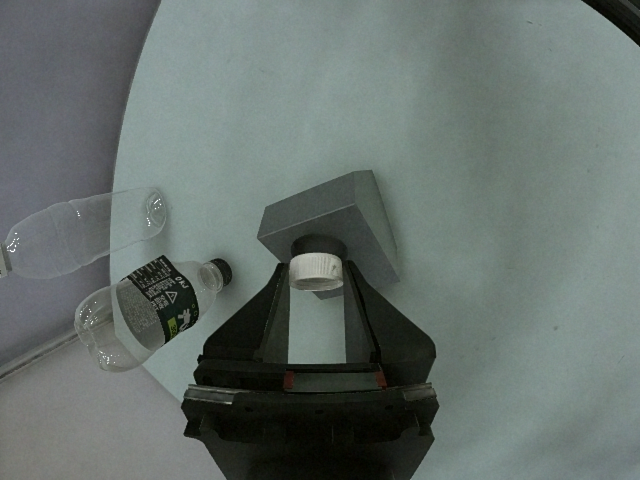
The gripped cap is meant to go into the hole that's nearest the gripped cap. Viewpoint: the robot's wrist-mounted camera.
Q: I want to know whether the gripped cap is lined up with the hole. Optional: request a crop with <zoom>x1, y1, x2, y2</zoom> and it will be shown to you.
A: <zoom>250, 180, 370, 300</zoom>
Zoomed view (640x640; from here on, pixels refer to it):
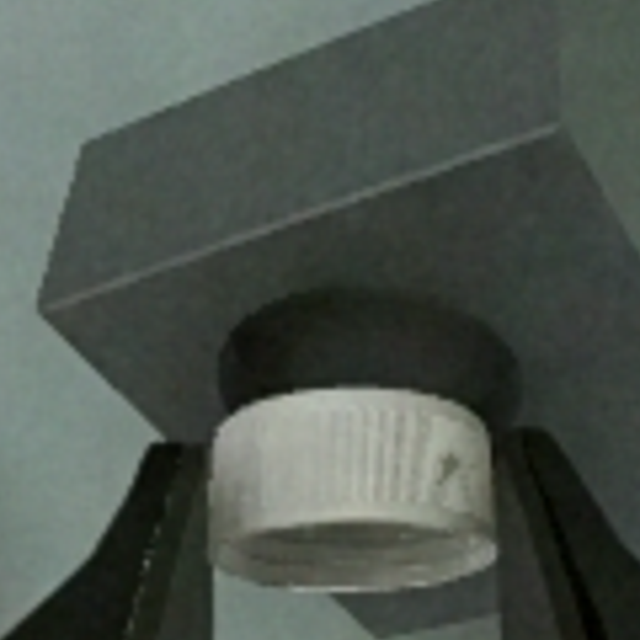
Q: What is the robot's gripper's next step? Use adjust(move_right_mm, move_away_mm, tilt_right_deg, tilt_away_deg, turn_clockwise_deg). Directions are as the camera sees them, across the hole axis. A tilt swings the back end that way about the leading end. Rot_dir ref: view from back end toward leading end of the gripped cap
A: adjust(1.6, 0.1, -6, -18, 0)
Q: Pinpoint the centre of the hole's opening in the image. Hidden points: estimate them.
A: x=369, y=390
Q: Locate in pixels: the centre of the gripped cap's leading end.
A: x=350, y=431
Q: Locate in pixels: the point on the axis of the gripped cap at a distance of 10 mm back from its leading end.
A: x=352, y=521
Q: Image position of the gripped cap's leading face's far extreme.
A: x=342, y=473
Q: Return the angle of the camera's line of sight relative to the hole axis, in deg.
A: 52 degrees
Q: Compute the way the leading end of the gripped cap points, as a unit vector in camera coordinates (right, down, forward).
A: [-0.02, -0.92, 0.40]
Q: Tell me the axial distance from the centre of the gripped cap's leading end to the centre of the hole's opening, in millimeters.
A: 6.0 mm
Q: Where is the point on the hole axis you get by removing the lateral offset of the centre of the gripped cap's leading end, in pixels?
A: x=365, y=433
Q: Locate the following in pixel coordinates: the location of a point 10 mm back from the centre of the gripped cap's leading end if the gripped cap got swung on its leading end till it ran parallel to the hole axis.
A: x=342, y=509
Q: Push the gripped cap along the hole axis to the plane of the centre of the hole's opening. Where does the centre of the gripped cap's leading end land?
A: x=354, y=388
